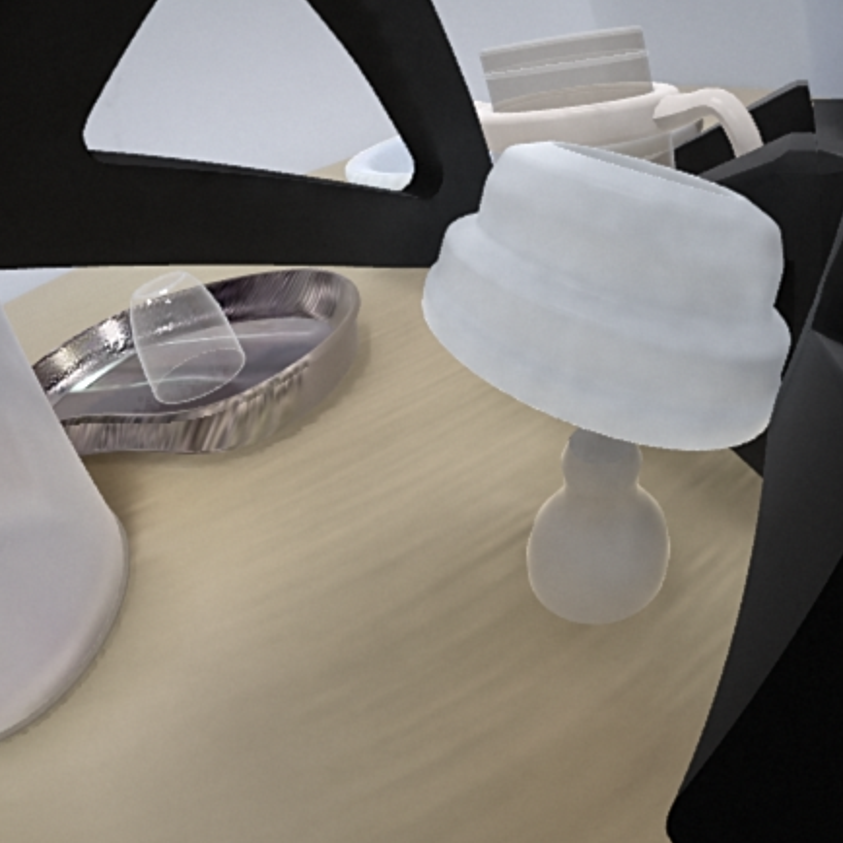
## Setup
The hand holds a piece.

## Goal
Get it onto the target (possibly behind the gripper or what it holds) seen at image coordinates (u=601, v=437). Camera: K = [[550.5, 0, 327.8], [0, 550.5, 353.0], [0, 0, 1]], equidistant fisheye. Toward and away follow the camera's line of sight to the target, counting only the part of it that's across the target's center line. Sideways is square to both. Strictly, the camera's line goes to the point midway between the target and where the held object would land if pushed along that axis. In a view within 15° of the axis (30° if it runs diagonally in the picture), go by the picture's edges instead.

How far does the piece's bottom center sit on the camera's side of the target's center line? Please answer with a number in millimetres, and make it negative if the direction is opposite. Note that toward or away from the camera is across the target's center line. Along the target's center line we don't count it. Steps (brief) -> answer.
Bottom at (603, 336), target at (601, 437)
Gap along the axis ≈ 12.8 mm
Pushed straight on, it lands at (606, 411)
Its miss has a component of 26.1 px away from the camera
Scale that way ≈ 4.34 px/mm
Offset = 26.1 / 4.34 = 6.0 mm
So: -6.0
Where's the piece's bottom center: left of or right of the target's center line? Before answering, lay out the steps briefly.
Bottom at (603, 336), target at (601, 437)
Gap along the axis ≈ 12.8 mm
Pushed straight on, it lands at (606, 411)
Its miss has a component of 5.2 px right
Scale that way ≈ 6.65 px/mm
Offset = 5.2 / 6.65 = 0.8 mm
So: Right
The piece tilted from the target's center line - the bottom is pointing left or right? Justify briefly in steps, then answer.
Bottom at (603, 336)
20 mm back along its center line: (642, 195)
If it were straight, that would be at (589, 194)
The difference has a component of 53.3 px right
At about 7.72 px/mm, that's 53.3 / 7.72 = 6.9 mm
Its rear end leans asin(6.9 / 20) = 20° that way, so its bottom points left
So: Left
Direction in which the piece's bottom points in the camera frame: [-0.08, 0.87, 0.48]
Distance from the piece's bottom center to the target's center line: 6.1 mm
